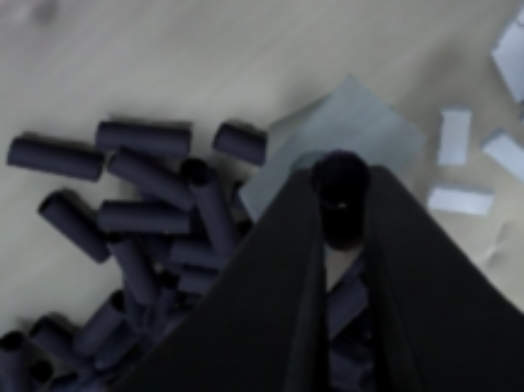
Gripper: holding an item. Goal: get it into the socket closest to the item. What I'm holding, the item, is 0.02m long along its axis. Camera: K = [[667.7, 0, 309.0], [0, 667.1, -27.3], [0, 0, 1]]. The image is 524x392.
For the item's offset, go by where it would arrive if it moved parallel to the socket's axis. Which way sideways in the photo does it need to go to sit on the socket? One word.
left
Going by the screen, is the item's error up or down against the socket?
The error is down on the screen.
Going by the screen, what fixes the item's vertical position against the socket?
Bring it higher
